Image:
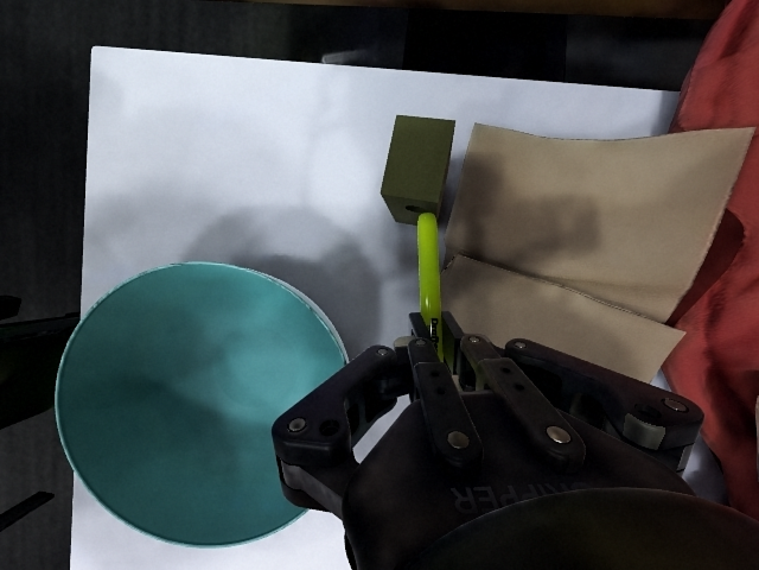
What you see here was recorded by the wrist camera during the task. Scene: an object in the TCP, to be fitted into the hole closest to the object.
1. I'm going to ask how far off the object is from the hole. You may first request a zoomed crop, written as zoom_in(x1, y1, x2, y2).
zoom_in(350, 170, 470, 290)
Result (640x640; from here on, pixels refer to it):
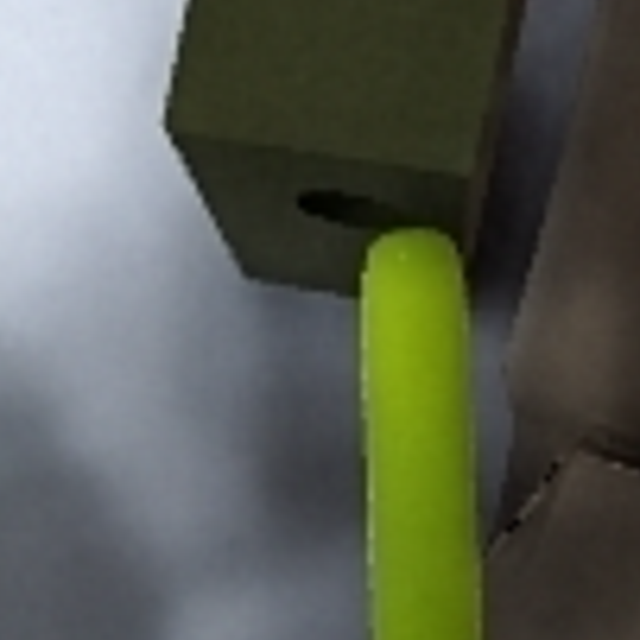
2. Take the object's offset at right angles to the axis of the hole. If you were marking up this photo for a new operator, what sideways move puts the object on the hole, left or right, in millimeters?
Left, 7.0 mm
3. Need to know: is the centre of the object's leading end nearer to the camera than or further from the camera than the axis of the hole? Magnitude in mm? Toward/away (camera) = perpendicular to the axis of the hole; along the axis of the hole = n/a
Unclear from this view: probably between 17.0 mm nearer and 5.0 mm nearer. A closer look or another angle would help.
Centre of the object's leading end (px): (410, 235)
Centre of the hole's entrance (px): (353, 211)
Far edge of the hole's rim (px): (351, 226)
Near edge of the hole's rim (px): (355, 194)
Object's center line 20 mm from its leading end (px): (418, 414)
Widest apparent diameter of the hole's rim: 119 px
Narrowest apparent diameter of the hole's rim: 32 px
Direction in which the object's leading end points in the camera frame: [-0.05, -1.00, 0.00]
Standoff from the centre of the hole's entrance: 3.6 mm
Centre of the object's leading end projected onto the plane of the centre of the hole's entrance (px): (417, 204)
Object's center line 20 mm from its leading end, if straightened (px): (372, 411)
